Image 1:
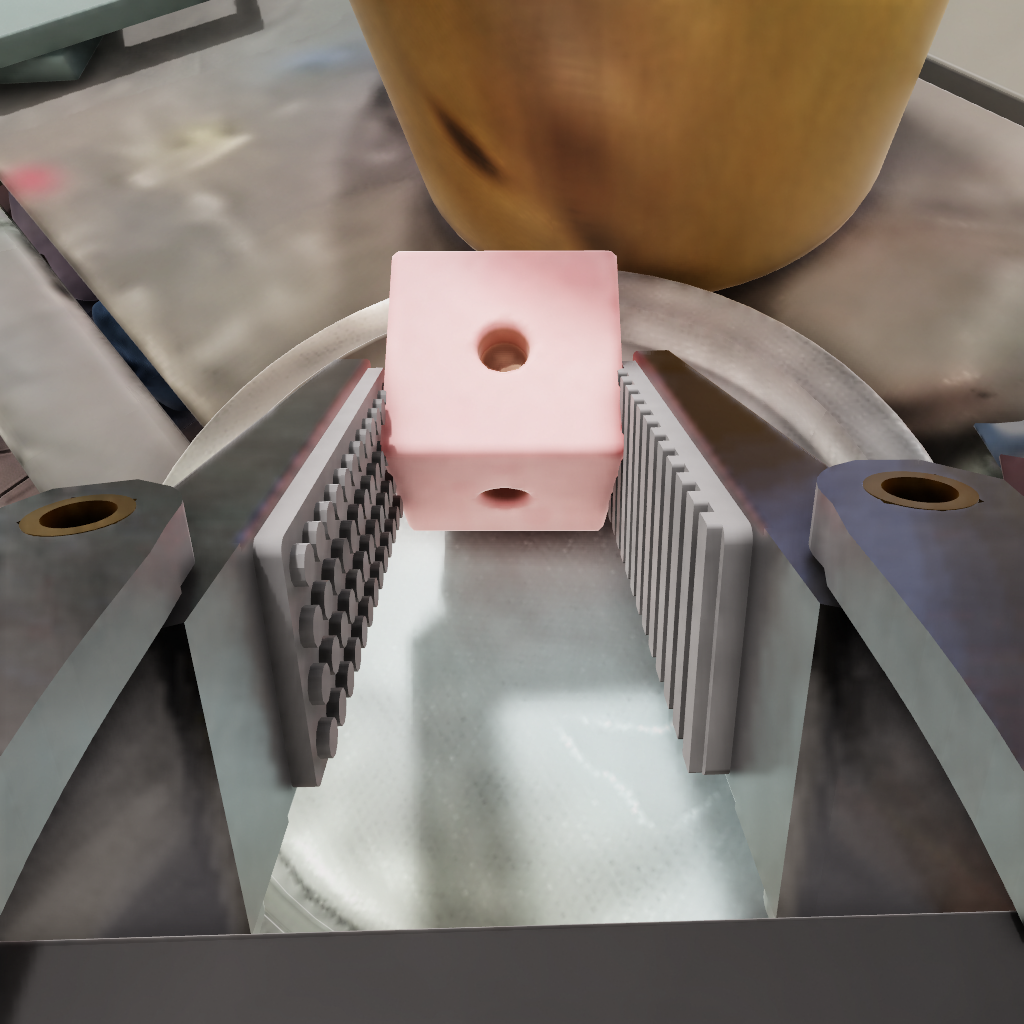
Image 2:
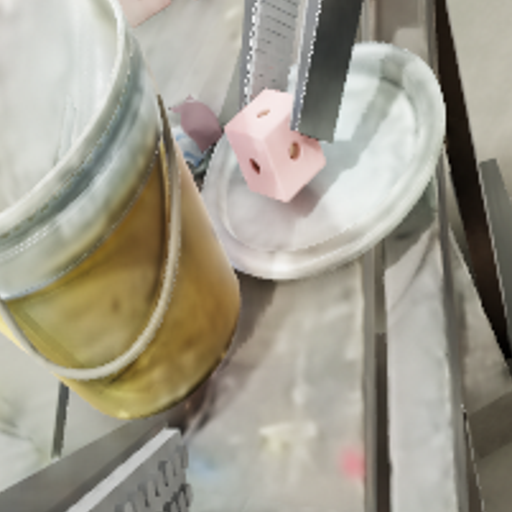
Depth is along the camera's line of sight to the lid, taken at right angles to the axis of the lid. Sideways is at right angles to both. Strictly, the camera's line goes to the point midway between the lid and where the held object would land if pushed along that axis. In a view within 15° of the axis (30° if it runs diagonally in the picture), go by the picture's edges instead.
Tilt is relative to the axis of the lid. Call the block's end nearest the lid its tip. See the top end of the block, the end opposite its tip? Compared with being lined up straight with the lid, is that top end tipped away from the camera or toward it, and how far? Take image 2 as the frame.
Away from the camera, 10 degrees.

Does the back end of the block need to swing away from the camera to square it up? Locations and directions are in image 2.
No

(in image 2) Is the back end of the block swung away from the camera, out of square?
Yes

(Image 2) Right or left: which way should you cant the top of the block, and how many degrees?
Left, 6 degrees

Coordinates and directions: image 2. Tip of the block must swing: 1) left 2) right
2

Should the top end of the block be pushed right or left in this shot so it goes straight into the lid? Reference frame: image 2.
Left.

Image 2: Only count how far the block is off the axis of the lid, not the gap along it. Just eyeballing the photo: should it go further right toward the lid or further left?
It should go further right.

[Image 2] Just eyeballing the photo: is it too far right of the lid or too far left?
It's too far left.

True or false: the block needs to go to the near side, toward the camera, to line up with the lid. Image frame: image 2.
False

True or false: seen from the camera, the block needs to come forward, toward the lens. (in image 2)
False

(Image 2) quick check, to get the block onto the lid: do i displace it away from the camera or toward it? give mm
away from the camera, 12.2 mm

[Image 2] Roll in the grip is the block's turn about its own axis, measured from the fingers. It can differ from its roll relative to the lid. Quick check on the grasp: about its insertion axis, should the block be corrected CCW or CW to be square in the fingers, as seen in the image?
CCW

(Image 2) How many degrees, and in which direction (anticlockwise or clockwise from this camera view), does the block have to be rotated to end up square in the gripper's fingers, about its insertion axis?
2°, anticlockwise

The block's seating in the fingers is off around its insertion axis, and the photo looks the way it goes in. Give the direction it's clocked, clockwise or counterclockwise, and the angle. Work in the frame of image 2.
clockwise, 2°
